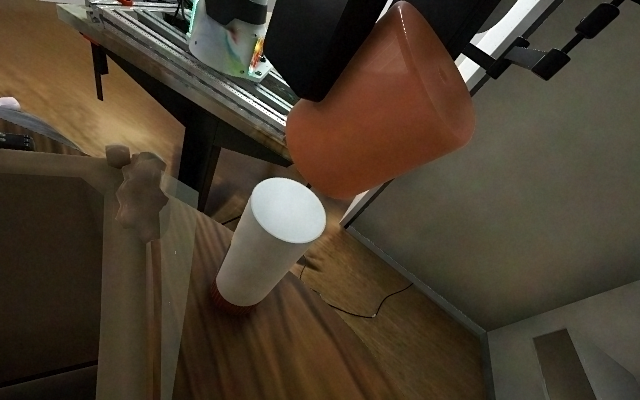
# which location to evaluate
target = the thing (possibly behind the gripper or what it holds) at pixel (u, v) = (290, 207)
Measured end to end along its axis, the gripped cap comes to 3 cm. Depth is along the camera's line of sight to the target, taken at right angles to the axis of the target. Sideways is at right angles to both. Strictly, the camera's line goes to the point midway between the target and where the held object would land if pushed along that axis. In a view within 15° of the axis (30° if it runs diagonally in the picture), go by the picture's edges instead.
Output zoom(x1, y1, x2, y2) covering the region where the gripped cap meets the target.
zoom(140, 0, 480, 340)
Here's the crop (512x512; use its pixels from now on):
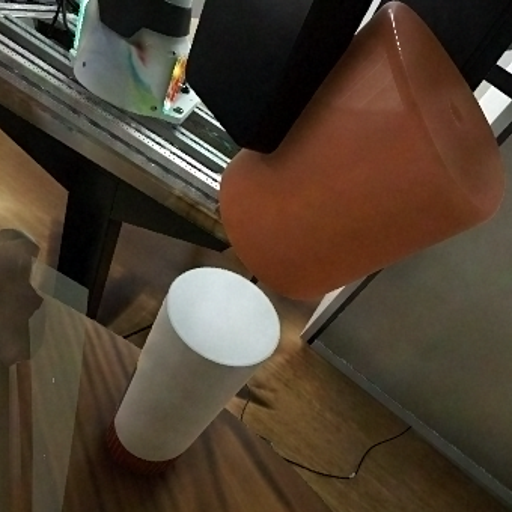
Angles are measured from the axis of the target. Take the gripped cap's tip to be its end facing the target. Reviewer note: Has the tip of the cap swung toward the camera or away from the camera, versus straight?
The tip has swung 11° away from the camera.
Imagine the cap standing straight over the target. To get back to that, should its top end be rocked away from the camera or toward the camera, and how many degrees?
Away from the camera, 11 degrees.
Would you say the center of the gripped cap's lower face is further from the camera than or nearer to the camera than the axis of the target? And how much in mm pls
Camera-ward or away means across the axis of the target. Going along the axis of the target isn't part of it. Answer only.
nearer, 0.2 mm
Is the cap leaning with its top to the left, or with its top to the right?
Top to the right
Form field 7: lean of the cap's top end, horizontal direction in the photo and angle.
Right, 19°
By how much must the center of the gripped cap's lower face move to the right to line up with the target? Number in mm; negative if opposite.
-0.3
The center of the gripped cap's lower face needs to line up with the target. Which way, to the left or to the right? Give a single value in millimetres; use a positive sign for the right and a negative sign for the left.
-0.3
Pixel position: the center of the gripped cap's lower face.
(286, 224)
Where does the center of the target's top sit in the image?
(227, 312)
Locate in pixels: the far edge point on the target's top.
(248, 279)
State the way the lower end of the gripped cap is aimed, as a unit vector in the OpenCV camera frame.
[-0.63, 0.28, 0.72]
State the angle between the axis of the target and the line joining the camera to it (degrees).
44°
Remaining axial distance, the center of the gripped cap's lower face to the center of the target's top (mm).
26.7 mm
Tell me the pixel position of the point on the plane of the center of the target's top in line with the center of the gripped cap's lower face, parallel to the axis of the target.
(227, 313)
